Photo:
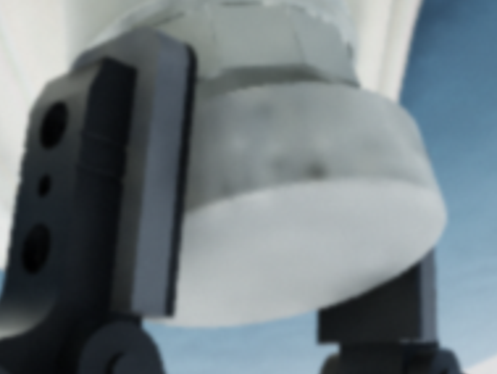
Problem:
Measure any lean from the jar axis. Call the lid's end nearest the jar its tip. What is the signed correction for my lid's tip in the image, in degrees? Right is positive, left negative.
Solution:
-2°
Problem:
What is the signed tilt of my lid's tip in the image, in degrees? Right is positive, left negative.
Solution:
2°
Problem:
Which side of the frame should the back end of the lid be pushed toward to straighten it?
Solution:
Right
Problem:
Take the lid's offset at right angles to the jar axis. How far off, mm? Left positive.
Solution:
-2.5 mm
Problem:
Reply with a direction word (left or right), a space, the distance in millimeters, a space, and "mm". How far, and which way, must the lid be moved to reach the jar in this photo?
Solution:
left 2.5 mm
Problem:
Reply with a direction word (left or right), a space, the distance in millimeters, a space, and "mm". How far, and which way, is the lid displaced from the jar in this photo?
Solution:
right 2.5 mm
